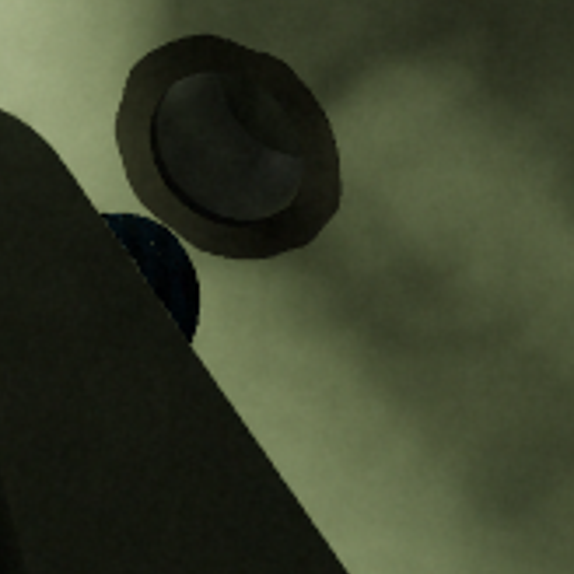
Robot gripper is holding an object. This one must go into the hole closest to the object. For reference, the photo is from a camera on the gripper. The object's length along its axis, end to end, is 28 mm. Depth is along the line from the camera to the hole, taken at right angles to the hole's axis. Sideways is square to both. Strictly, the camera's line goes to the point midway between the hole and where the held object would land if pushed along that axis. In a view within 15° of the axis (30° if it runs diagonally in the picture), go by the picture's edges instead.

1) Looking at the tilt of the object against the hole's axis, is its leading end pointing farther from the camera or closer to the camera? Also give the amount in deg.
farther, 10°
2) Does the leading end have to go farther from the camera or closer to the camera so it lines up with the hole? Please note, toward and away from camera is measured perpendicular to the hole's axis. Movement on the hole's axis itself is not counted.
closer
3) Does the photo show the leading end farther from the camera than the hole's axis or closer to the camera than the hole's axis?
farther
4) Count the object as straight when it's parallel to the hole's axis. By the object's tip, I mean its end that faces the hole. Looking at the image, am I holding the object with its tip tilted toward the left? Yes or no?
No
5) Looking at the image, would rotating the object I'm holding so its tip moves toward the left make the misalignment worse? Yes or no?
No
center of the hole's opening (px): [225, 149]
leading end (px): [133, 295]
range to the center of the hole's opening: 13.2 cm
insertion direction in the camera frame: [0.47, -0.24, 0.85]
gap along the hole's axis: 9.0 mm
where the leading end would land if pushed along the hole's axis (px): [202, 224]
